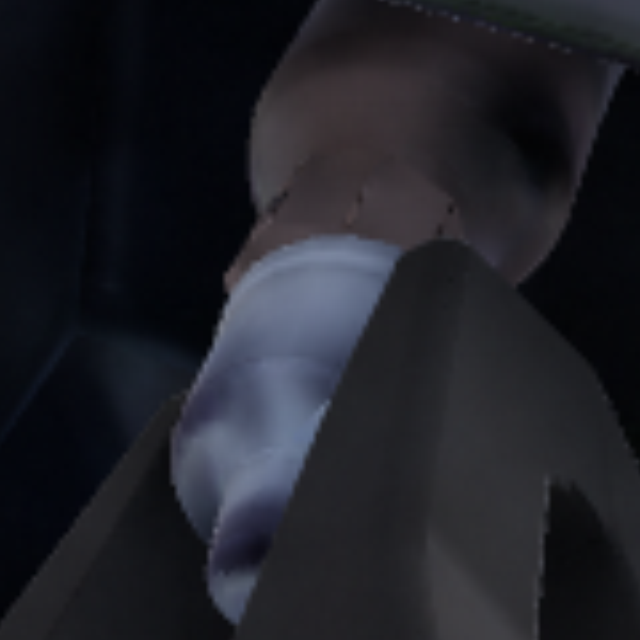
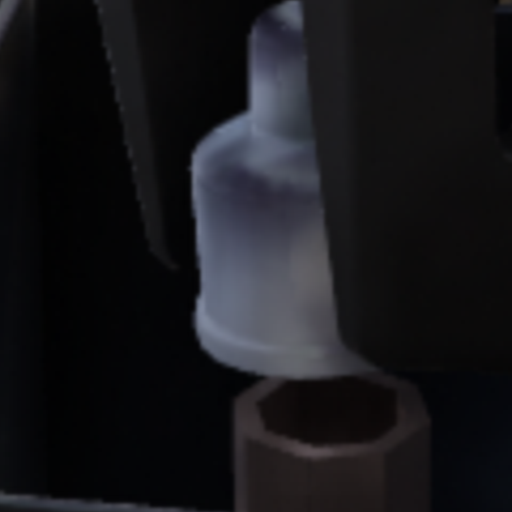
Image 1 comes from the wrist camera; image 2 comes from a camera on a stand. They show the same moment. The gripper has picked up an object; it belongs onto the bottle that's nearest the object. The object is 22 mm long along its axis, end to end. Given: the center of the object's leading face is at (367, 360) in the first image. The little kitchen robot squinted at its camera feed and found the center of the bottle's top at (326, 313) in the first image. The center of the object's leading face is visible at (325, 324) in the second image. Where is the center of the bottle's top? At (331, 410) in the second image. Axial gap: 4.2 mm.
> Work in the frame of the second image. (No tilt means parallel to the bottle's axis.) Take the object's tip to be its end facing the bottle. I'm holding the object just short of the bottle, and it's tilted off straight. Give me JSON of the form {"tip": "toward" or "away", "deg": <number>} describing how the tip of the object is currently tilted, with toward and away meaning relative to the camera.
{"tip": "toward", "deg": 4}
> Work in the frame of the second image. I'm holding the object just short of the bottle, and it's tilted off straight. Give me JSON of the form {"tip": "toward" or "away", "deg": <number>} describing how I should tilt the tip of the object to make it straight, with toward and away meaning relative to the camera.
{"tip": "away", "deg": 4}
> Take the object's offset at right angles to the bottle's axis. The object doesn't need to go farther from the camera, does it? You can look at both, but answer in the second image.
No, it doesn't.
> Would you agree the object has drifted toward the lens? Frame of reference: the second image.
No
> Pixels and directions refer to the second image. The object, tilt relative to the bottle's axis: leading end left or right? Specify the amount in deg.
Right, 4°
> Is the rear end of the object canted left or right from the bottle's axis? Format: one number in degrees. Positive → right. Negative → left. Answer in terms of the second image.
-4
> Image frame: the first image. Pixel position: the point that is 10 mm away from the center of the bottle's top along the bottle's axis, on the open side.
(268, 415)
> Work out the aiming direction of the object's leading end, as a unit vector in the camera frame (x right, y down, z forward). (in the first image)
[0.35, -0.41, 0.84]
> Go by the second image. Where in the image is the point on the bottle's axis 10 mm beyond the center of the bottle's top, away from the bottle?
(330, 273)
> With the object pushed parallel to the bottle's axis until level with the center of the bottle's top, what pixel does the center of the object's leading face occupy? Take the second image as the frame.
(325, 381)
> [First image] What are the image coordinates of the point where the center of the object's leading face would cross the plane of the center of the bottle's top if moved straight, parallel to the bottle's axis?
(389, 319)
